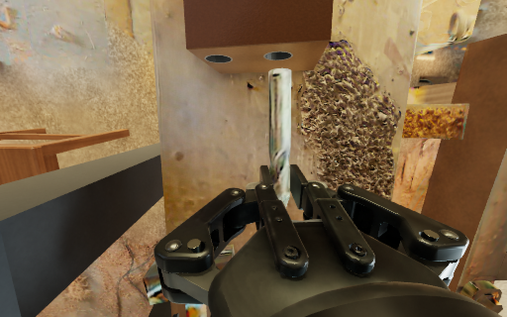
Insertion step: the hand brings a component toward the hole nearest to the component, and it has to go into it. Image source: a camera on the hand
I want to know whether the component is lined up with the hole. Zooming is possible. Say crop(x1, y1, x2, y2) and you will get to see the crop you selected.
crop(200, 40, 350, 190)
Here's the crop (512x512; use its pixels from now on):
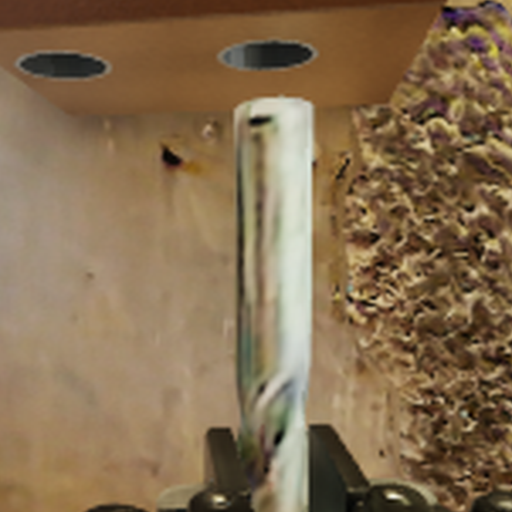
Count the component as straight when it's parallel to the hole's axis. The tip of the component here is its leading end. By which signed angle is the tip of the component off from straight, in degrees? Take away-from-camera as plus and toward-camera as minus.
+4°
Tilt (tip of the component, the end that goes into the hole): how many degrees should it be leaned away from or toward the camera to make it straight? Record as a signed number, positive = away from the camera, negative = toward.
-4°
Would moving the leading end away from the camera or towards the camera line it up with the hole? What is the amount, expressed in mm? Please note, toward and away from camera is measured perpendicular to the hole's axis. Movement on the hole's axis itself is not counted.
Hard to tell from this view: probably between 9 mm towards and 2 mm away. I'd look again from closer, or from another side.
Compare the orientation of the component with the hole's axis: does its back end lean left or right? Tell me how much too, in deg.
1 degree right
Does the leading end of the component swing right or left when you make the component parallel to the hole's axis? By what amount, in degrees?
1 degree right
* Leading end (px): (273, 109)
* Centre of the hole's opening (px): (267, 56)
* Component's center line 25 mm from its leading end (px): (273, 220)
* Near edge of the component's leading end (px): (274, 97)
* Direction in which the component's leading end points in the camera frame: [-0.01, -0.99, -0.12]
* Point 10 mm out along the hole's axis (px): (266, 103)
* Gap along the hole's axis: 11 mm
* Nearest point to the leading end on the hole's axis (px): (266, 109)
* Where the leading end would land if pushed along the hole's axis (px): (274, 57)
